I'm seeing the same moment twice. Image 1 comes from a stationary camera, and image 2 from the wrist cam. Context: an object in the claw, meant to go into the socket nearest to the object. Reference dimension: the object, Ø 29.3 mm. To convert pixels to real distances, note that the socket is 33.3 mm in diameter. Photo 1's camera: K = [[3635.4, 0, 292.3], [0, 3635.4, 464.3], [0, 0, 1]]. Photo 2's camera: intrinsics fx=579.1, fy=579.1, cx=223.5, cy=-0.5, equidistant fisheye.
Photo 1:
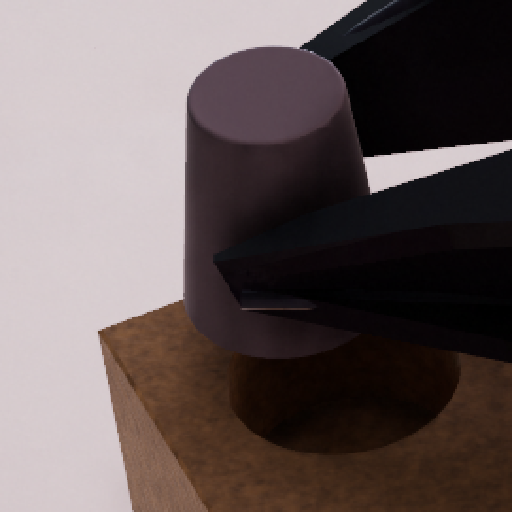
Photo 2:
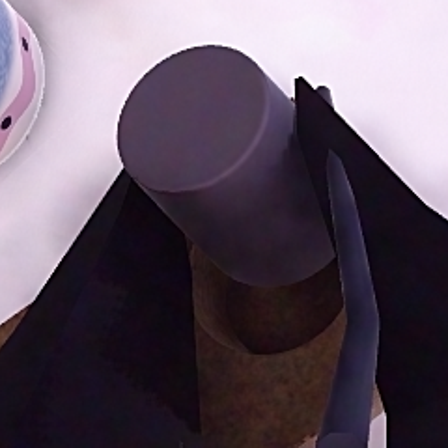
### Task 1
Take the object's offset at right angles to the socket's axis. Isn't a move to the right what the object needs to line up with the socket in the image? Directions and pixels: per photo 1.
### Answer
Yes
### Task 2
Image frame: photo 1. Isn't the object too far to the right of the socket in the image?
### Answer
No
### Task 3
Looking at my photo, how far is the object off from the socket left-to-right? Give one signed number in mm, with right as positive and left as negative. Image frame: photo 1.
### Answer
-6 mm
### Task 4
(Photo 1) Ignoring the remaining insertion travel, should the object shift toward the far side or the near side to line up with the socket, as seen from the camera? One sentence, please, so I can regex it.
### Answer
It should shift toward the near side.
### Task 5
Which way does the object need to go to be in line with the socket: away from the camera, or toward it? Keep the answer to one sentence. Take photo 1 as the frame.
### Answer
It needs to go toward the camera.
